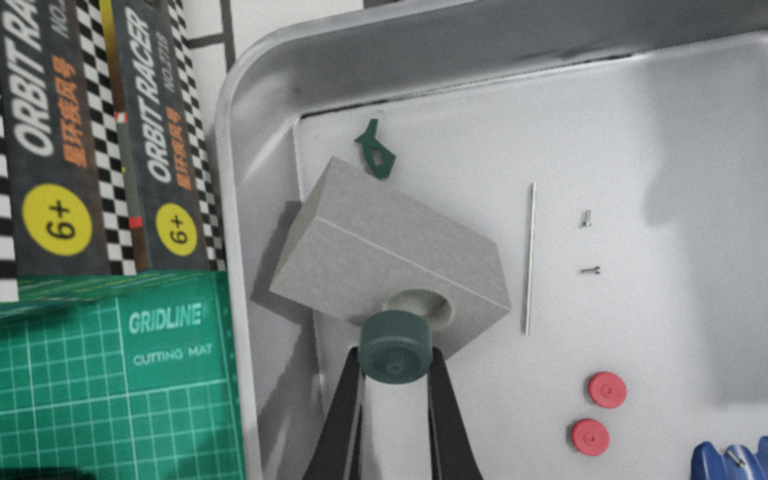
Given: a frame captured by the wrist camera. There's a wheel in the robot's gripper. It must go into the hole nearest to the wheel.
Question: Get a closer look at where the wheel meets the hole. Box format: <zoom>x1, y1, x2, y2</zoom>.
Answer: <zoom>300, 260, 500, 460</zoom>
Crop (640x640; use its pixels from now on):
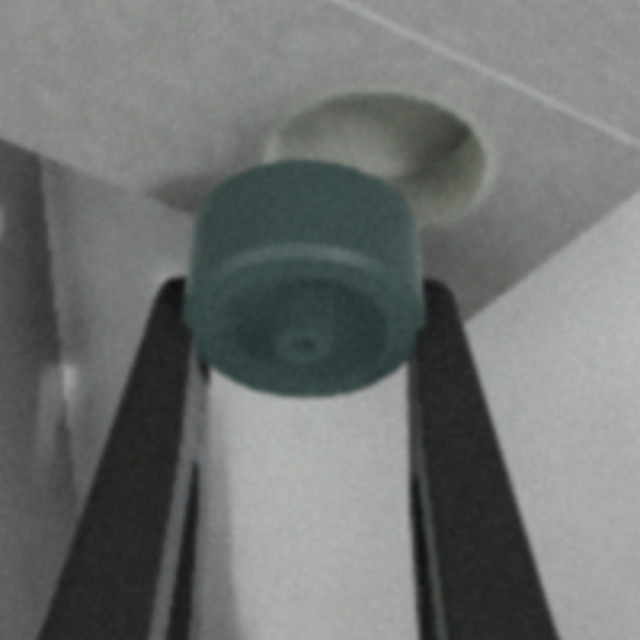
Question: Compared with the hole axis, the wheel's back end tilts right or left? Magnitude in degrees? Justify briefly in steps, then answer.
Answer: Leading end at [305, 232]
10 mm back along its center line: [303, 321]
If it were straight, that would be at [302, 327]
The difference has a component of 1.1 px right
At about 11.43 px/mm, that's 1.1 / 11.43 = 0.1 mm
Its back end leans asin(0.1 / 10) = 1° that way, so its leading end points left
=> Right, 1°
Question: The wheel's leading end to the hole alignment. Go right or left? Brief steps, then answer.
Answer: Leading end at [305, 232], hole at [373, 166]
Gap along the axis ≈ 9.4 mm
Pushed straight in, it lands at [307, 154]
Its miss has a component of 66.1 px left
Scale that way ≈ 10.1 px/mm
Offset = 66.1 / 10.1 = 6.5 mm
=> Right
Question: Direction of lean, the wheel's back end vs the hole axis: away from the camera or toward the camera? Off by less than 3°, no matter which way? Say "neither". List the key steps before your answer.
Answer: If it were straight, the wheel would be seen about 54° from end-on
It's seen about 49° from end-on
Its back end leans 54 - 49 = 5° toward the camera, so its leading end points away from the camera
=> Toward
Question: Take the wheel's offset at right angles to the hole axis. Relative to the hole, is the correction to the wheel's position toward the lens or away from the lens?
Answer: Away from the lens
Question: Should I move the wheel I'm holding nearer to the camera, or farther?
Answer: I should move it farther.
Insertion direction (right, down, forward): [0.05, -0.65, 0.75]
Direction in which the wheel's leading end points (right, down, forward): [0.04, -0.59, 0.80]
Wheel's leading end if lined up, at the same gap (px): [375, 245]
